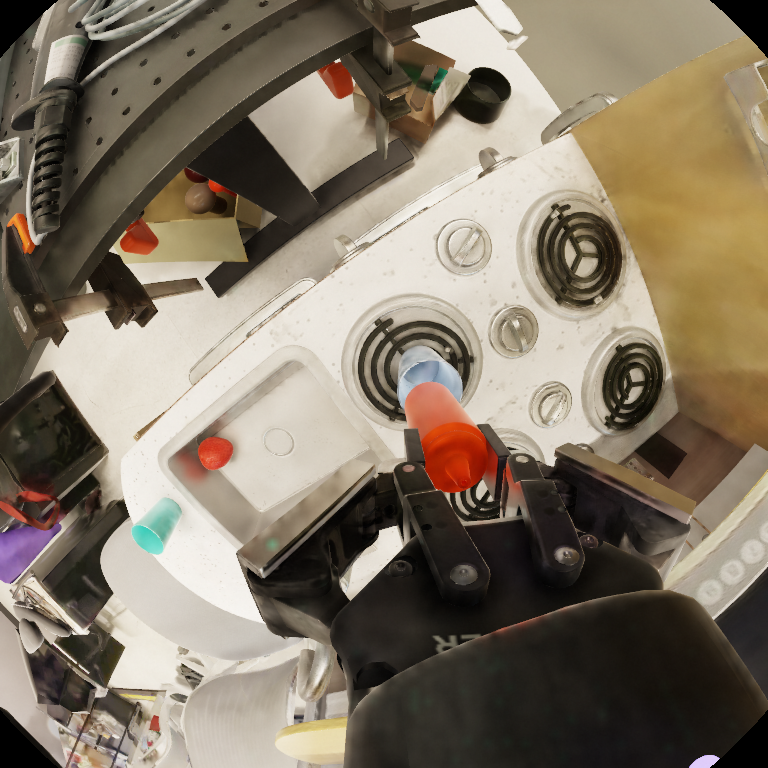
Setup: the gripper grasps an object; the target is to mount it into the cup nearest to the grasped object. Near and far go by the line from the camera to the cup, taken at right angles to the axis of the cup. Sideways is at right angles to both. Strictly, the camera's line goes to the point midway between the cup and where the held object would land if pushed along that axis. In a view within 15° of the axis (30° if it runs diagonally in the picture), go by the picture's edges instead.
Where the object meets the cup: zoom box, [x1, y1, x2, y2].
[310, 350, 550, 590]
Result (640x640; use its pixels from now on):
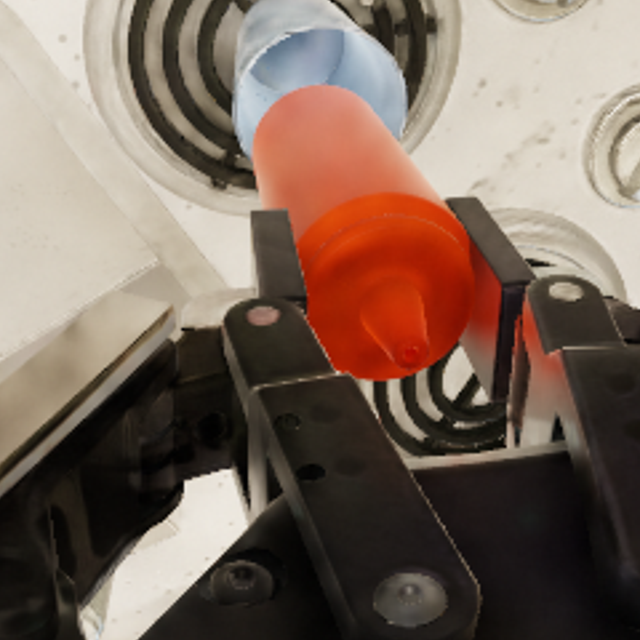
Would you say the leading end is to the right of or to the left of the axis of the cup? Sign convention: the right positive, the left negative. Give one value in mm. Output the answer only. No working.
-4.9
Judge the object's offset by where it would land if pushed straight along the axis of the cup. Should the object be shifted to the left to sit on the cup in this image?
No
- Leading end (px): (317, 148)
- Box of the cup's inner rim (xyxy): [236, 28, 403, 188]
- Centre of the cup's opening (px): (321, 110)
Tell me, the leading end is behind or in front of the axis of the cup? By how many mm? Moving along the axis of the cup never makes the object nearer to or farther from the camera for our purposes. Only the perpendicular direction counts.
Behind, 0.2 mm
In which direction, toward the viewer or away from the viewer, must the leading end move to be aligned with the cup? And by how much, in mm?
Toward, 0.2 mm
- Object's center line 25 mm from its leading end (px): (332, 180)
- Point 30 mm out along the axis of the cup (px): (341, 152)
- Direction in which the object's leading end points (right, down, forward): [-0.01, -0.23, 0.97]
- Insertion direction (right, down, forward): [-0.04, -0.31, 0.95]
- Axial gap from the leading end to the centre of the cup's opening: 21.5 mm
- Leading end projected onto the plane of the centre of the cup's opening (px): (305, 119)
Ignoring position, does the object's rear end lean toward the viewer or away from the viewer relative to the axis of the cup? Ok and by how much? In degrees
Toward, 5.0°
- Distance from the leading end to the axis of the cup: 4.9 mm
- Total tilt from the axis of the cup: 5.0°
